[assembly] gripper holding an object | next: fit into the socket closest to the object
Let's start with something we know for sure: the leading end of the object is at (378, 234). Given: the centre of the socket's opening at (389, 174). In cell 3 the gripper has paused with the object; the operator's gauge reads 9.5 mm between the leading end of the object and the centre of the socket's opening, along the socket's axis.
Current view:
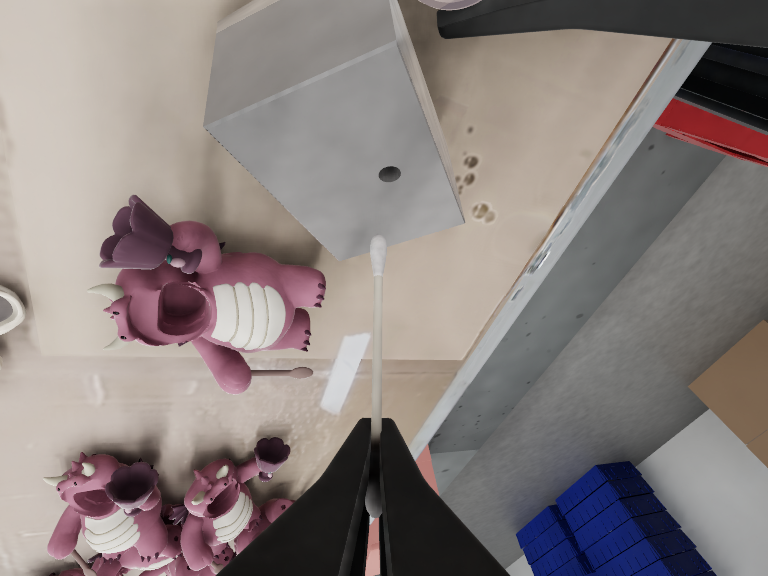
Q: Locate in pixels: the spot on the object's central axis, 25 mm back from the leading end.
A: (377, 314)
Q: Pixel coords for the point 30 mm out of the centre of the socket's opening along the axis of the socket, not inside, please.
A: (402, 269)
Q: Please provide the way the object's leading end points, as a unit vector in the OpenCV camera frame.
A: [0.00, -0.91, 0.42]
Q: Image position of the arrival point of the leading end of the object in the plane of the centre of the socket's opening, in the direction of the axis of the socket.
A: (375, 208)
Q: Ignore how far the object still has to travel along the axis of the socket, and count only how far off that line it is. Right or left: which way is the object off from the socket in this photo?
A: It's off to the left.
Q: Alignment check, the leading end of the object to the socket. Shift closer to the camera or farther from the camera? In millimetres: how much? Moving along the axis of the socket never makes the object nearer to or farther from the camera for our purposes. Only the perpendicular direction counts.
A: 14.0 mm closer
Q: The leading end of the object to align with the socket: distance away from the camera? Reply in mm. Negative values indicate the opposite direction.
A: -14.0
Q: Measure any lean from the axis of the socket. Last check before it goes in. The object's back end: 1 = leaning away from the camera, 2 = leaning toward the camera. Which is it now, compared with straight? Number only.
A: 1
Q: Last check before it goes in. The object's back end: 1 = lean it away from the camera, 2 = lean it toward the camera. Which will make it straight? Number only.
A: 2
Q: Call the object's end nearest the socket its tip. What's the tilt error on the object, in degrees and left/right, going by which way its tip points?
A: 6° right
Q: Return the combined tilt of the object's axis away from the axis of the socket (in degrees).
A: 7
